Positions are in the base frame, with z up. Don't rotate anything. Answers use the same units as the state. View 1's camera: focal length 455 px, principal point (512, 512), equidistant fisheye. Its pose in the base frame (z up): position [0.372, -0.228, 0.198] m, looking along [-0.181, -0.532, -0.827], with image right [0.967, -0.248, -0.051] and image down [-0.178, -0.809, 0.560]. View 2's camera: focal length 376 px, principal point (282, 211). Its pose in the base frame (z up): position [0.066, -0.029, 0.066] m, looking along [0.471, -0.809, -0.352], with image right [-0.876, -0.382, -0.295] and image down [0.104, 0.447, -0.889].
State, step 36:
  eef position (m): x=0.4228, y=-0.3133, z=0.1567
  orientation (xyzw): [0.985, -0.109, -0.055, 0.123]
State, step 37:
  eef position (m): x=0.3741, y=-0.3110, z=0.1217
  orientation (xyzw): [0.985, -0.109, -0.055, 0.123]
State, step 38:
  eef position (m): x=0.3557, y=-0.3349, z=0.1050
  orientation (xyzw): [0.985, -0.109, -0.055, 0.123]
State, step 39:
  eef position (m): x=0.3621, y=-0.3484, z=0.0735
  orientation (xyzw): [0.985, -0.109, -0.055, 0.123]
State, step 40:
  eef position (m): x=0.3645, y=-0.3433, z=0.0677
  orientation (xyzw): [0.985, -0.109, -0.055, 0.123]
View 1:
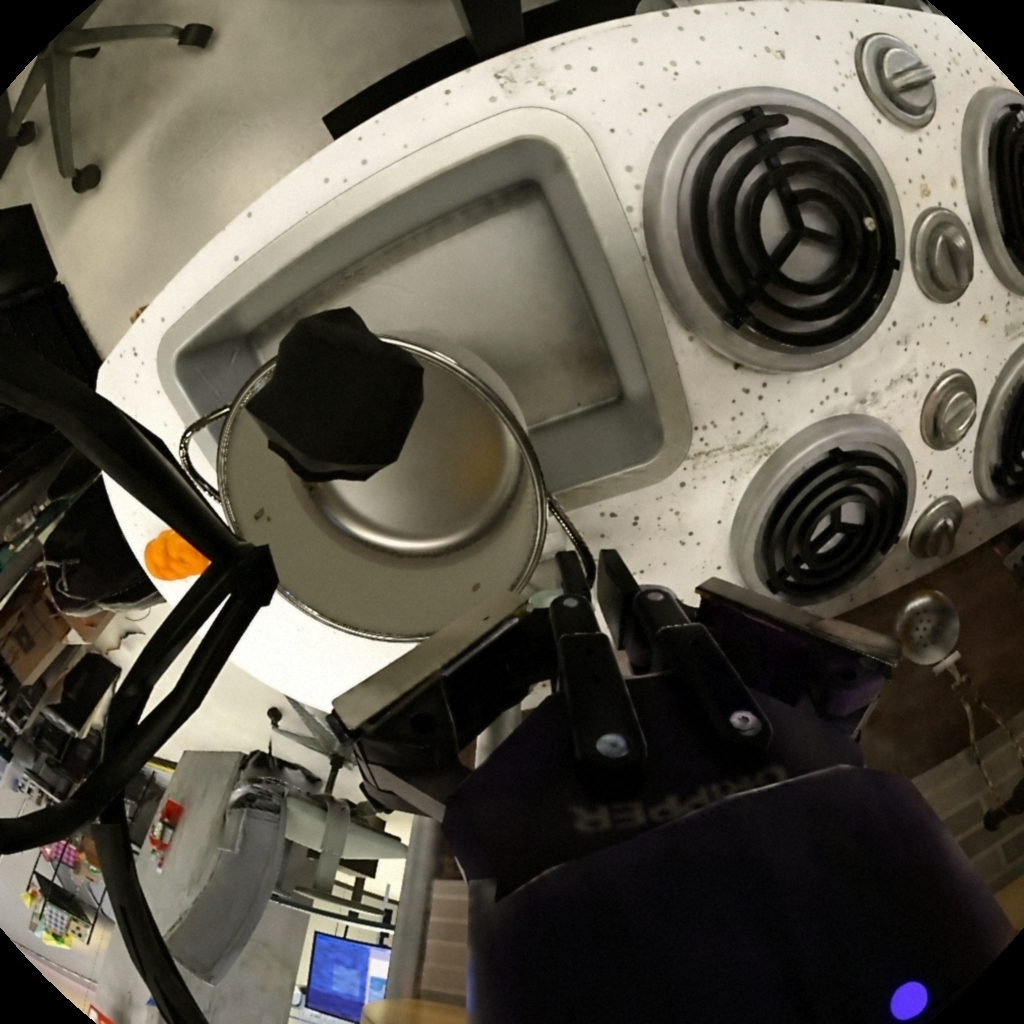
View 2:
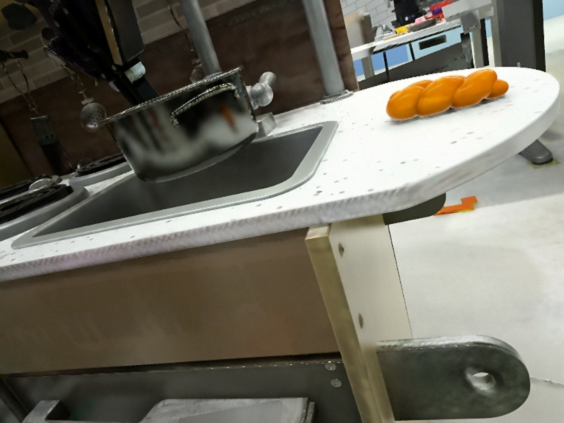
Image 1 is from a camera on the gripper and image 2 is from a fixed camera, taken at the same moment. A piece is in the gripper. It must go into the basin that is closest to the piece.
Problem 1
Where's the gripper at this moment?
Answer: x=0.3645, y=-0.3433, z=0.0677
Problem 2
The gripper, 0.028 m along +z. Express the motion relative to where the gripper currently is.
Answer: x=0.0000, y=0.0000, z=0.0280
